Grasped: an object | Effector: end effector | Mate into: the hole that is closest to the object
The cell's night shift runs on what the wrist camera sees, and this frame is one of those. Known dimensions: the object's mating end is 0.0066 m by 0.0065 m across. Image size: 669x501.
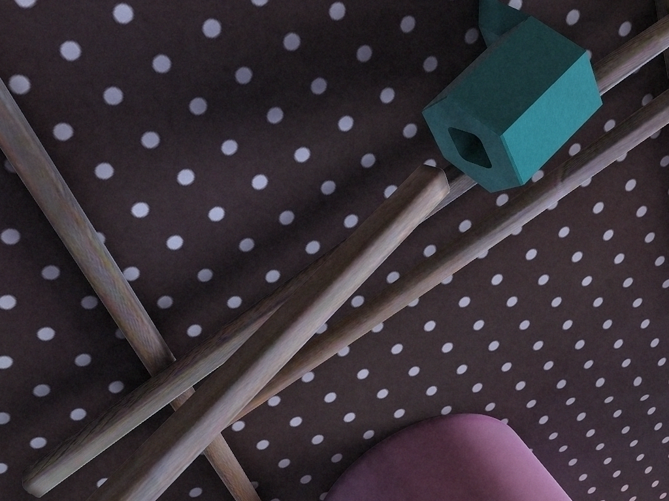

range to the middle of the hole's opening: 16.1 cm
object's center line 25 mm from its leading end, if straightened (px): (349, 261)
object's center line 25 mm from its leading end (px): (356, 257)
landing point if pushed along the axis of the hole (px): (472, 141)
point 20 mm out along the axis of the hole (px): (404, 212)
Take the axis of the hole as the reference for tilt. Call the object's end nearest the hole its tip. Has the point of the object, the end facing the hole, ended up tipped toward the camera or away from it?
Away from it
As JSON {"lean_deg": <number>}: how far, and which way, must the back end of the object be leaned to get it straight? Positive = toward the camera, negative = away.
{"lean_deg": -11}
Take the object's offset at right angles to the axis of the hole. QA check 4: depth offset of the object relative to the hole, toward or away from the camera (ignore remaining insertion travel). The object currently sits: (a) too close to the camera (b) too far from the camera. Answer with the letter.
a
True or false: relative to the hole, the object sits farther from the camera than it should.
False
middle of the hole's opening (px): (469, 147)
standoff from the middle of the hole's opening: 11 mm
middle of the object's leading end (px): (436, 177)
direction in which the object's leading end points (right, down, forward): [0.65, -0.65, 0.40]
